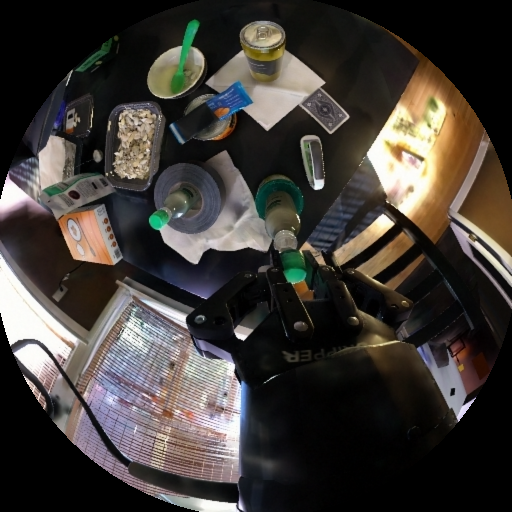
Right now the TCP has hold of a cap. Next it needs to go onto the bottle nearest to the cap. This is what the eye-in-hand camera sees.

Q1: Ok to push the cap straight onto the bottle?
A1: Not yet. Tilt the cap's tail end 15.0 degrees toward the camera, pivoting on its leading end. Shift the cap 0.0028 m left and 0.0017 m away from the camera. Then push it straight on.
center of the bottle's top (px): (286, 254)
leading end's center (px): (290, 258)
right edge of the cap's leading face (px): (303, 256)
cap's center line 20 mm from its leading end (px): (292, 275)
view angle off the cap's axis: 51.2 degrees
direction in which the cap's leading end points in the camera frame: [0.00, -0.76, 0.65]
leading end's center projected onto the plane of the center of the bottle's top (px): (289, 252)
